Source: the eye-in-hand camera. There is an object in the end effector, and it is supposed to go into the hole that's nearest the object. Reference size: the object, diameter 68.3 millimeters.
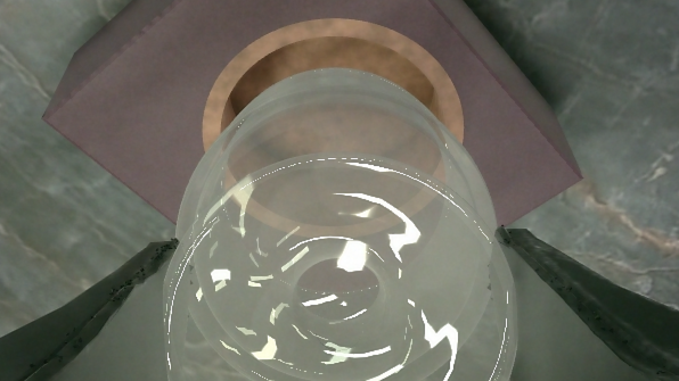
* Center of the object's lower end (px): (335, 186)
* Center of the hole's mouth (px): (333, 138)
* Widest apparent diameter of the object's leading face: 237 px
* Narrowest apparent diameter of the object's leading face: 230 px
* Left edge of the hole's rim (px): (221, 142)
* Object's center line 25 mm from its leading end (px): (336, 206)
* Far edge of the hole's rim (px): (336, 226)
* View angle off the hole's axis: 33 deg
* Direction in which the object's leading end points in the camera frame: [-0.01, -0.19, 0.98]
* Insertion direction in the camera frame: [-0.03, -0.58, 0.82]
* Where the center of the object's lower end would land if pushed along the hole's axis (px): (333, 140)

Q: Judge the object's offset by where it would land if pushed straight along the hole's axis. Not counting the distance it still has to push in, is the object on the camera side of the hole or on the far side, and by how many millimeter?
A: On the far side, 0.8 mm.

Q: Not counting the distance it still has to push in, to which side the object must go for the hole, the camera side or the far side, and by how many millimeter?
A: To the camera side, 0.8 mm.

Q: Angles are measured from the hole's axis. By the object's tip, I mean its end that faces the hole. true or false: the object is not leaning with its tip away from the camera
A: false

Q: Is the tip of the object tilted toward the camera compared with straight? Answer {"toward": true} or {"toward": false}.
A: {"toward": false}
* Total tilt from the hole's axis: 24 deg
